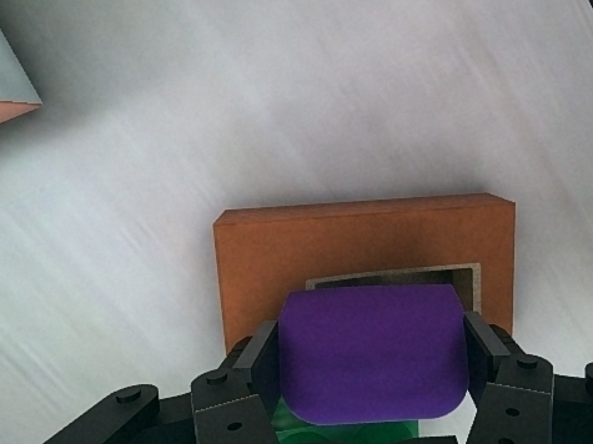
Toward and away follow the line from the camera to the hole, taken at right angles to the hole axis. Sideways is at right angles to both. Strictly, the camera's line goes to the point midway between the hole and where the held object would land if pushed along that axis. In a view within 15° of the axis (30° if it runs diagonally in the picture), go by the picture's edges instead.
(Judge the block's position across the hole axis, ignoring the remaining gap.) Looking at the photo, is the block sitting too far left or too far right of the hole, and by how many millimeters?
Too far left, 10.6 mm
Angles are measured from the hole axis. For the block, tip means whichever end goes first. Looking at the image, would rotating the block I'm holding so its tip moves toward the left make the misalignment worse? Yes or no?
No
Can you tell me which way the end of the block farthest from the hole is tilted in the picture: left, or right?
Left
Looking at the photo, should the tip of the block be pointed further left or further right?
It should be pointed further left.
